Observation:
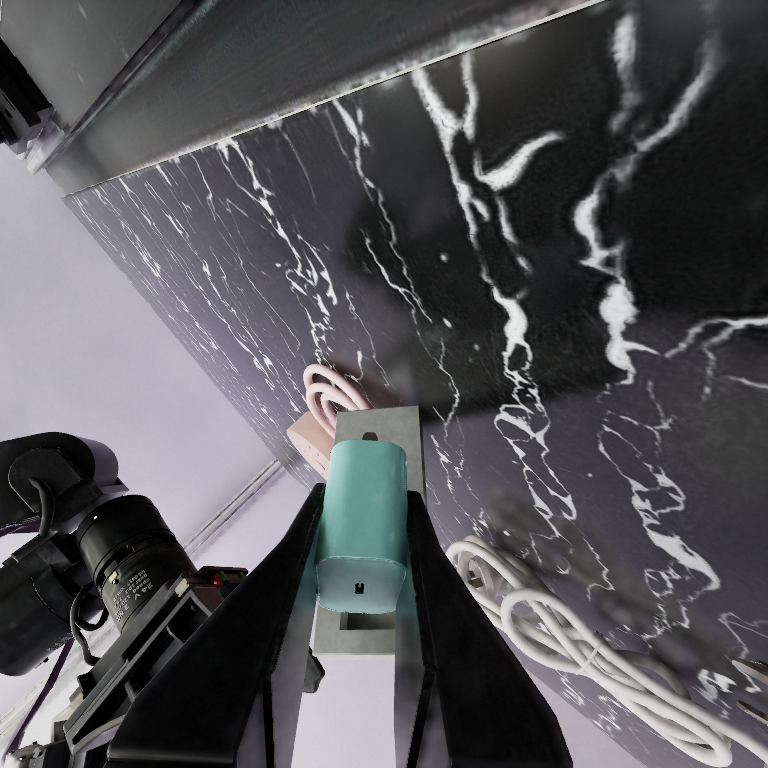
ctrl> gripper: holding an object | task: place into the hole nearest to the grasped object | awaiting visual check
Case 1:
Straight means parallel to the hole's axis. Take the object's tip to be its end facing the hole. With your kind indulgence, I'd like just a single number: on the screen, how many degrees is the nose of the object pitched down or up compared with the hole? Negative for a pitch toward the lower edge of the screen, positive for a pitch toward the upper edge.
-8.5°
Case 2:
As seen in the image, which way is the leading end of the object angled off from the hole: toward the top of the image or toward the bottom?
bottom
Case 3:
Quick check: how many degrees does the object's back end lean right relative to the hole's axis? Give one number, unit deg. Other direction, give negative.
13.1
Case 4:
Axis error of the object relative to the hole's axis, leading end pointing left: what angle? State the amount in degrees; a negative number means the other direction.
13.1
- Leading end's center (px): [361, 553]
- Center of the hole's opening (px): [374, 573]
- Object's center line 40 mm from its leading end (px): [366, 495]
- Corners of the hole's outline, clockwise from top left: [346, 526], [405, 523], [407, 629], [339, 630]
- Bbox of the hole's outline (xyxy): [339, 523, 407, 630]
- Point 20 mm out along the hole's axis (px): [365, 560]
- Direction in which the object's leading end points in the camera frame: [-0.08, 0.74, 0.67]
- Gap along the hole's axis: 0.0289 m
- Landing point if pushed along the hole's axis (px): [374, 573]
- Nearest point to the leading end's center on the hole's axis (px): [361, 553]
